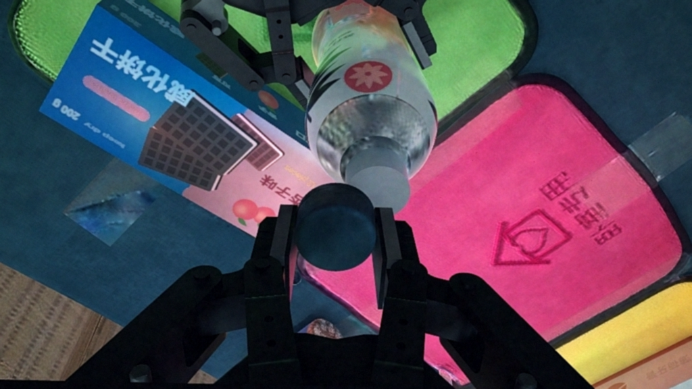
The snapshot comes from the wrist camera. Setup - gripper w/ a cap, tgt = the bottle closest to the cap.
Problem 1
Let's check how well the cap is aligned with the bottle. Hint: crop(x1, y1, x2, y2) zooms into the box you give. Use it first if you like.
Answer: crop(220, 70, 460, 310)
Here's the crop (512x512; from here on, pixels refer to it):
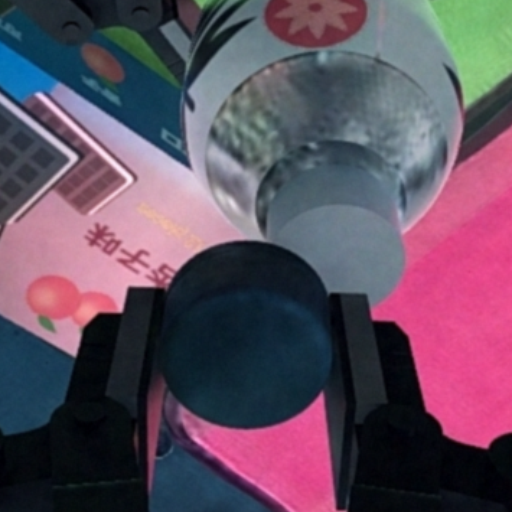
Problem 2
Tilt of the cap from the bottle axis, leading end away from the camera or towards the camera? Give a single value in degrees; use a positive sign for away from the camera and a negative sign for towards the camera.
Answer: 5
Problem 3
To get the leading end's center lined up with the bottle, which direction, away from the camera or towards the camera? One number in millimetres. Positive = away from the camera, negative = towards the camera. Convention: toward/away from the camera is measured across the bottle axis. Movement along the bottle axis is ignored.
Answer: -3.7
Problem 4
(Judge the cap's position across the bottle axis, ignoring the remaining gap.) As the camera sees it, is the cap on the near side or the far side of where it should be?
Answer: the far side
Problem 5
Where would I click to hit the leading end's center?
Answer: [246, 311]
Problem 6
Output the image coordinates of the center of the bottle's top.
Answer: [336, 263]
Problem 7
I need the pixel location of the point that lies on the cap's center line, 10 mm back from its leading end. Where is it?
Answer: [246, 341]
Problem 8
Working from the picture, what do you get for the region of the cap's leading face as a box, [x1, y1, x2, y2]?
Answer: [162, 238, 329, 379]
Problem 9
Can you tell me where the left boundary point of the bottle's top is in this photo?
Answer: [266, 266]
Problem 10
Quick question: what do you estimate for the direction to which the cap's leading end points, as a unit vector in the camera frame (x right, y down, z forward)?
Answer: [-0.01, -0.50, 0.87]
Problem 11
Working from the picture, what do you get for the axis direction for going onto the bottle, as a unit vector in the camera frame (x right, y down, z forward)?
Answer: [-0.01, -0.57, 0.82]
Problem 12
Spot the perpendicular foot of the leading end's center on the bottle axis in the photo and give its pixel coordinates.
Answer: [339, 291]
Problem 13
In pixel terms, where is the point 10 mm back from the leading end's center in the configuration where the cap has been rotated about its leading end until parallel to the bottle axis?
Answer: [246, 344]
